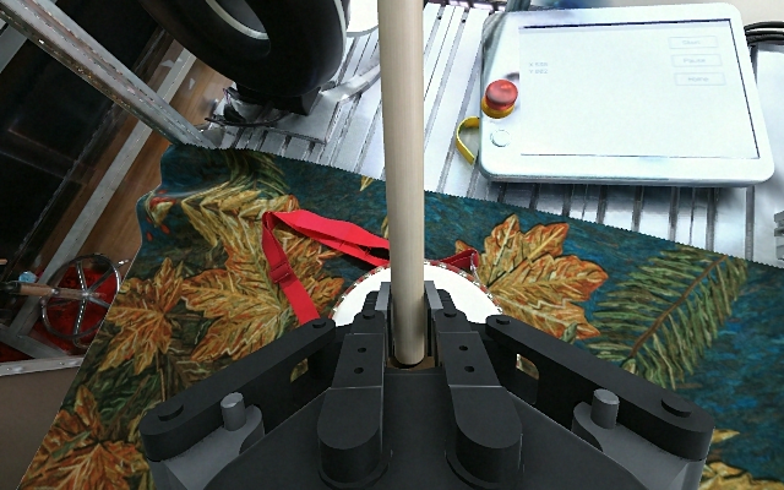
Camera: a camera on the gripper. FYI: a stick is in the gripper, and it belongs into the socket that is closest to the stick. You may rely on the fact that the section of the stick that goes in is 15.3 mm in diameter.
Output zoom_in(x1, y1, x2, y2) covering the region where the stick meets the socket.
zoom_in(370, 240, 500, 370)
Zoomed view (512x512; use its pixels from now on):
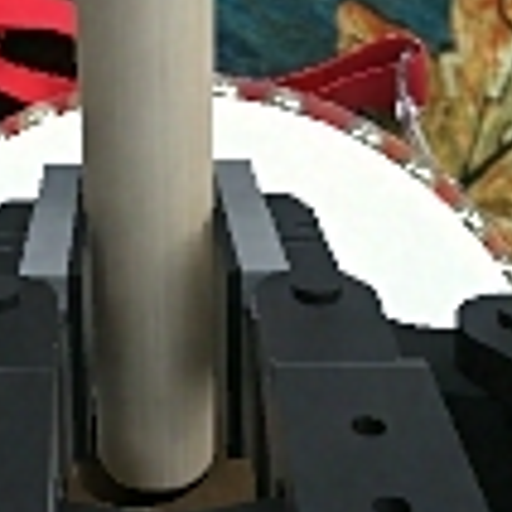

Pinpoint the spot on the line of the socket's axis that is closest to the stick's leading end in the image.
[141, 445]

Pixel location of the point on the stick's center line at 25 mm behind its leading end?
[151, 289]

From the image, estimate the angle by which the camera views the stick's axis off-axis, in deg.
51

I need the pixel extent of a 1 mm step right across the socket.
7.5

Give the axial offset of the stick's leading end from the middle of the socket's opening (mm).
2.0

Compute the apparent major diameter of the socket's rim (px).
140

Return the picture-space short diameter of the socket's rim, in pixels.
93

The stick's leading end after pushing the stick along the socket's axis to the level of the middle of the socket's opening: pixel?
[157, 468]

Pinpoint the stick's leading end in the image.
[155, 456]

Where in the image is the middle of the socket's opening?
[143, 458]

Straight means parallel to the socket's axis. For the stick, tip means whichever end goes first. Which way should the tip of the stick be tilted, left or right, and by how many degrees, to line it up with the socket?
Right, 6 degrees

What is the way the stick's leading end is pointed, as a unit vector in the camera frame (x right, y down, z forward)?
[0.04, 0.95, 0.32]
